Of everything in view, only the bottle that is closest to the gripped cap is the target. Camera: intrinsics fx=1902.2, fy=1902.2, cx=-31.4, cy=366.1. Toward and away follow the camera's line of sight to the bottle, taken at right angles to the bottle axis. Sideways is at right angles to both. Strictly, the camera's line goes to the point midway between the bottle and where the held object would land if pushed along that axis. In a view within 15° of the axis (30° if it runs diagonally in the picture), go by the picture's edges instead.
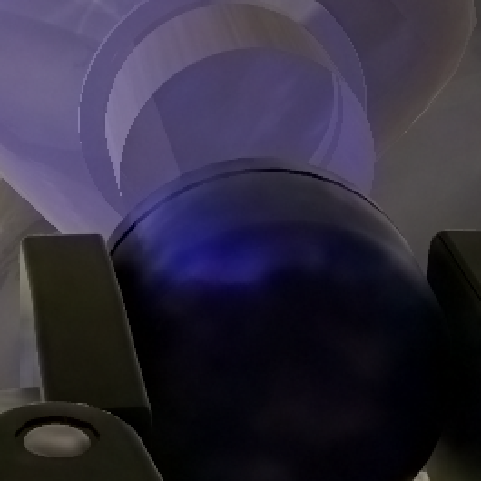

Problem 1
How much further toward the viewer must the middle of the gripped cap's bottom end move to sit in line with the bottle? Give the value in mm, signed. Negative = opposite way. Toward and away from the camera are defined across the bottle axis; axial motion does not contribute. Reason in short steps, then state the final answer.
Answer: Leading end at [249, 313], bottle at [247, 171]
Gap along the axis ≈ 22.1 mm
Pushed straight on, it lands at [213, 222]
Its miss has a component of 34.0 px away from the viewer
Scale that way ≈ 8.98 px/mm
Offset = 34.0 / 8.98 = 3.8 mm
Answer: +3.8

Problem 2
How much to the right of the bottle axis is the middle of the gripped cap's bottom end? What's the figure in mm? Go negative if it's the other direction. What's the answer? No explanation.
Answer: -5.1

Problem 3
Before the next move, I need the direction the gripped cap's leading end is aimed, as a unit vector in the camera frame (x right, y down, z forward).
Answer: [-0.02, -0.43, 0.90]

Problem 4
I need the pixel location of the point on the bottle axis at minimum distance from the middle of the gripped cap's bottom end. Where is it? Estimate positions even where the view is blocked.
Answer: [286, 258]

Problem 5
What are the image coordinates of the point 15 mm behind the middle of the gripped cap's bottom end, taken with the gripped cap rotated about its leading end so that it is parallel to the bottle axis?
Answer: [277, 387]
